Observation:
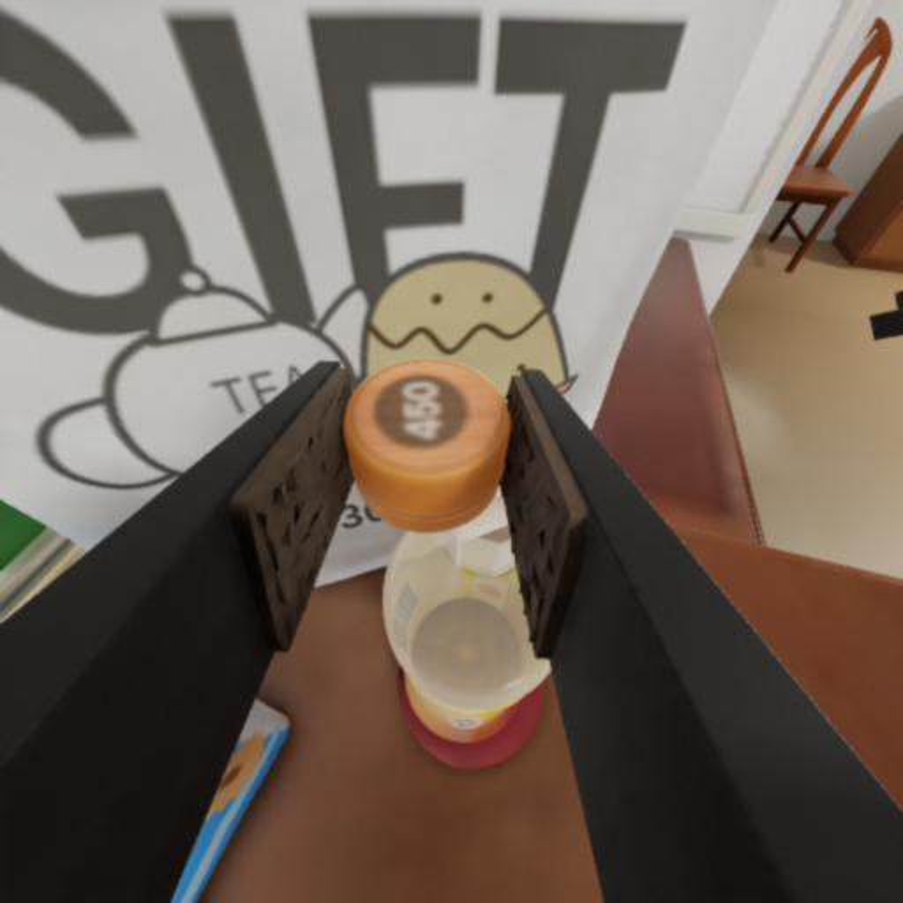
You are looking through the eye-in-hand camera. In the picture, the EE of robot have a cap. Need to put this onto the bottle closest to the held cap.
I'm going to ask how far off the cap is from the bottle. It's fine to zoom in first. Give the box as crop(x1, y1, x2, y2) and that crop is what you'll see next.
crop(250, 300, 640, 690)
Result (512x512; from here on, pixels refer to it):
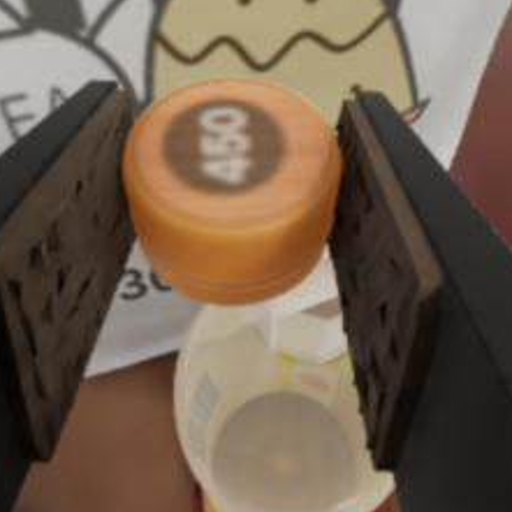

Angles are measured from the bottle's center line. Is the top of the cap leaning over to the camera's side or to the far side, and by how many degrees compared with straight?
To the camera's side, 4 degrees.
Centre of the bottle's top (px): (316, 261)
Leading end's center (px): (234, 219)
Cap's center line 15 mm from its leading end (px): (233, 161)
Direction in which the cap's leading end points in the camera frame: [-0.04, 0.59, 0.80]
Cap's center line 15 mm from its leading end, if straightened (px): (230, 155)
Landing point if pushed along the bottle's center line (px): (236, 257)
